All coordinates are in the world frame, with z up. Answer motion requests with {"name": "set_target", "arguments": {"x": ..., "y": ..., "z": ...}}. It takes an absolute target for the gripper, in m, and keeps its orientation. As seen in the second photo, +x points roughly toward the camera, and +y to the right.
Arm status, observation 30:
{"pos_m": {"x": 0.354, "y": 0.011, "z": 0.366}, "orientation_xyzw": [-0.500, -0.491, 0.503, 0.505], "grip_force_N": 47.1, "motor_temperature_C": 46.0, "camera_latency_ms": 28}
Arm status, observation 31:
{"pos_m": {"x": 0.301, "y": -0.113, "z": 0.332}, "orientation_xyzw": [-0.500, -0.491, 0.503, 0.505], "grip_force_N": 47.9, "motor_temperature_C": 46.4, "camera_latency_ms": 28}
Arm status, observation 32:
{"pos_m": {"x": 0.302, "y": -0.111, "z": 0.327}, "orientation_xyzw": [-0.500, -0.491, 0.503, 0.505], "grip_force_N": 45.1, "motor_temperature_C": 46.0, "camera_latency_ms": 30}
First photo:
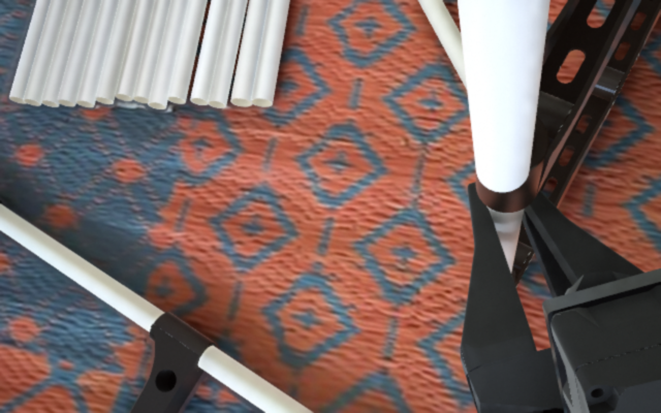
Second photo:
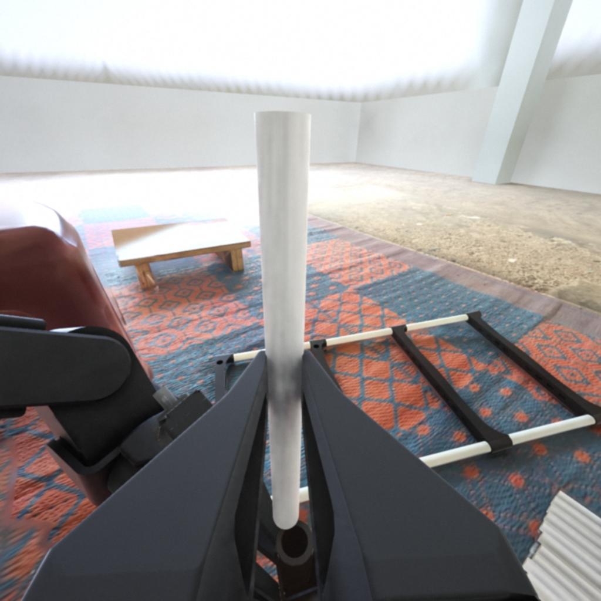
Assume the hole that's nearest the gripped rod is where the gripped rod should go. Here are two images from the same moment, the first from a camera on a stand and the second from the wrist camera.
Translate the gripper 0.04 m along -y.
{"name": "set_target", "arguments": {"x": 0.302, "y": -0.151, "z": 0.327}}

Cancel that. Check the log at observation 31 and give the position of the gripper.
{"x": 0.301, "y": -0.113, "z": 0.332}

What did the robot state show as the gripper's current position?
{"x": 0.302, "y": -0.111, "z": 0.327}

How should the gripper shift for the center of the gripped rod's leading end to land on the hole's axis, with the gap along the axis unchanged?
{"name": "set_target", "arguments": {"x": 0.311, "y": -0.107, "z": 0.327}}
